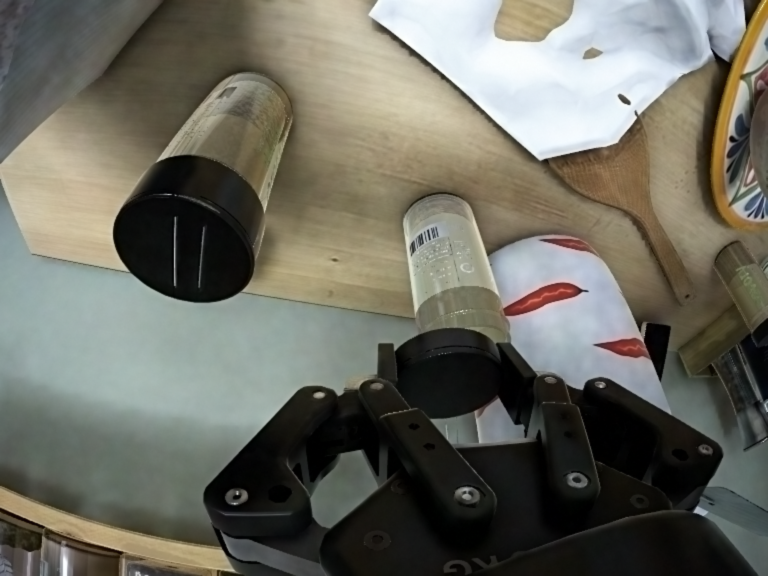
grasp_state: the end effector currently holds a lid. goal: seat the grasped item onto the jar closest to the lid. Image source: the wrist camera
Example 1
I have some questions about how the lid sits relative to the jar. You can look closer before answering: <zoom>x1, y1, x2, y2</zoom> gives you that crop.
<zoom>310, 260, 560, 510</zoom>
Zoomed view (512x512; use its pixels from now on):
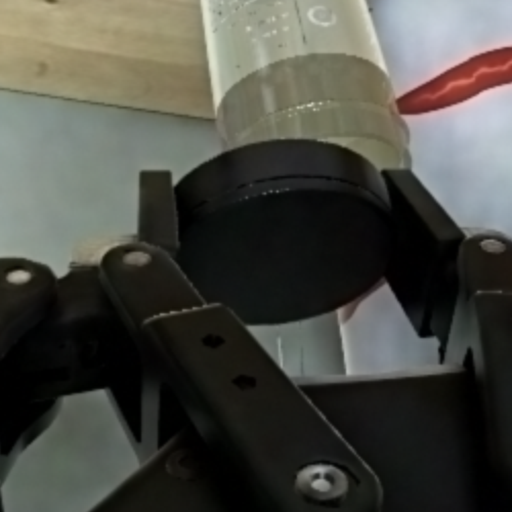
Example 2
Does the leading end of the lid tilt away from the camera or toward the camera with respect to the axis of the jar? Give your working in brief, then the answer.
If it were straight, the lid would be seen about 64° from end-on
It's seen about 53° from end-on
Its back end leans 64 - 53 = 11° toward the camera, so its leading end points away from the camera
=> away
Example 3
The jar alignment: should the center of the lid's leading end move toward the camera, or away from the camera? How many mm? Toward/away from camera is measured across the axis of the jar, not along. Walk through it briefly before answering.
Leading end at (274, 218), jar at (320, 184)
Gap along the axis ≈ 12.0 mm
Pushed straight on, it lands at (267, 171)
Its miss has a component of 22.7 px toward the camera
Scale that way ≈ 2.03 px/mm
Offset = 22.7 / 2.03 = 11.2 mm
=> away, 11.2 mm
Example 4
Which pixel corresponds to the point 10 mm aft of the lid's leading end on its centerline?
(280, 254)
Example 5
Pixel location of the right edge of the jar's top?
(413, 165)
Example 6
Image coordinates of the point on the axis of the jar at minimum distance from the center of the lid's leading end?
(328, 229)
